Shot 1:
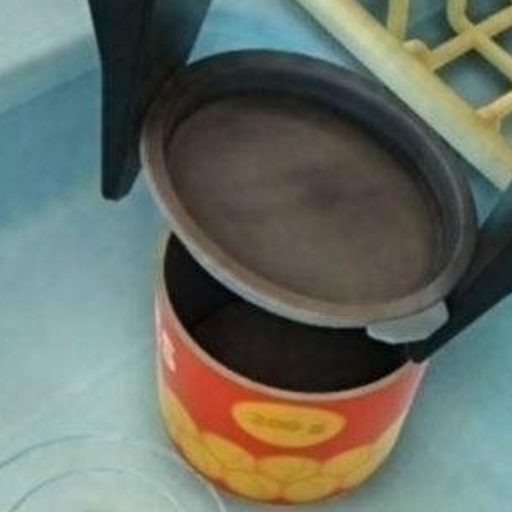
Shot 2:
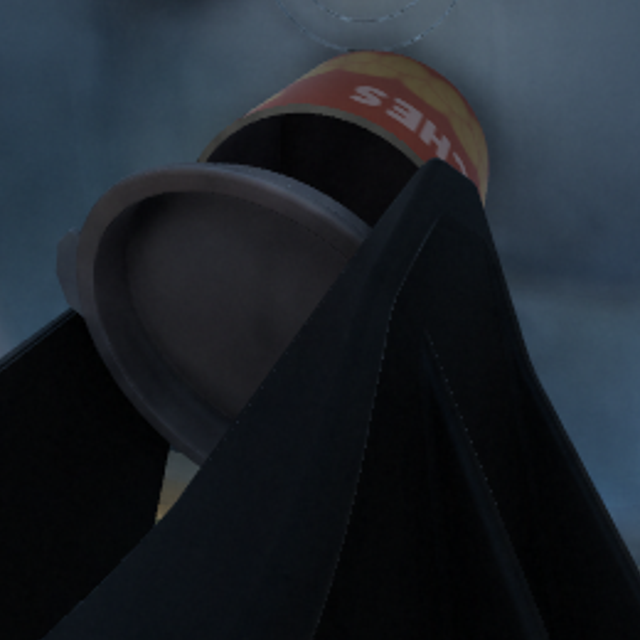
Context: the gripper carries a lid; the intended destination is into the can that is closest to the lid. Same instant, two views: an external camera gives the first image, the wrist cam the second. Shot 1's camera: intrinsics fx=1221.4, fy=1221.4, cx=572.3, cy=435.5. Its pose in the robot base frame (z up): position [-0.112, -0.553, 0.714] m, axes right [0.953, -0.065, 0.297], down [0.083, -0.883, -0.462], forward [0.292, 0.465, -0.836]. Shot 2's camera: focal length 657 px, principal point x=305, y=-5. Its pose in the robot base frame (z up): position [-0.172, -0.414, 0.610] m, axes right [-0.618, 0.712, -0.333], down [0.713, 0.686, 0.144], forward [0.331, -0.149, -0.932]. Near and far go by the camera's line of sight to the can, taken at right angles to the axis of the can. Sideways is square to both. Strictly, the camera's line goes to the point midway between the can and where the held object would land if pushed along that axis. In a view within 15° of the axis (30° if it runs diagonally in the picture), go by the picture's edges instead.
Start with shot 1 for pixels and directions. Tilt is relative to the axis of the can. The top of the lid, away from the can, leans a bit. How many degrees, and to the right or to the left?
10° to the right
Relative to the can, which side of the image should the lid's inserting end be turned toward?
Right
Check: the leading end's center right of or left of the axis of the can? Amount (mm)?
Left, 2.5 mm
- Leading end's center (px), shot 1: x=308, y=205
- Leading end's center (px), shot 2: x=269, y=315
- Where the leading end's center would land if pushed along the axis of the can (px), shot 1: x=294, y=279
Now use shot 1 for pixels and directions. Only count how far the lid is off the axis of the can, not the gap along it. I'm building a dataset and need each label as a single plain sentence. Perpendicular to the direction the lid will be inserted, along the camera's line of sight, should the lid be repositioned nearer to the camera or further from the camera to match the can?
It should be repositioned further from the camera.
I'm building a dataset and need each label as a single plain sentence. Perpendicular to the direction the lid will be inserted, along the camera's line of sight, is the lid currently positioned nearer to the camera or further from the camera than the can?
It is positioned nearer to the camera.
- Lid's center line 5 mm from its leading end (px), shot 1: x=315, y=189
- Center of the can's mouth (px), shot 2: x=315, y=252
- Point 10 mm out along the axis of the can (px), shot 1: x=312, y=248
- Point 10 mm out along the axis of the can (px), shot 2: x=298, y=279
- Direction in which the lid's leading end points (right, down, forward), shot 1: [-0.46, 0.49, 0.73]
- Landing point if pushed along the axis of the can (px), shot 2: x=318, y=239
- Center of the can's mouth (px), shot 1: x=307, y=275
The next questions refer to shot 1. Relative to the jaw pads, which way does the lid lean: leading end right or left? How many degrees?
Right, 1°
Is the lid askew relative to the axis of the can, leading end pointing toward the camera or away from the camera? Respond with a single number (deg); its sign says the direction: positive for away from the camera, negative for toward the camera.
-5
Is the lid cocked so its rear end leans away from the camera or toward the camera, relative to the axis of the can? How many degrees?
Away, 5°
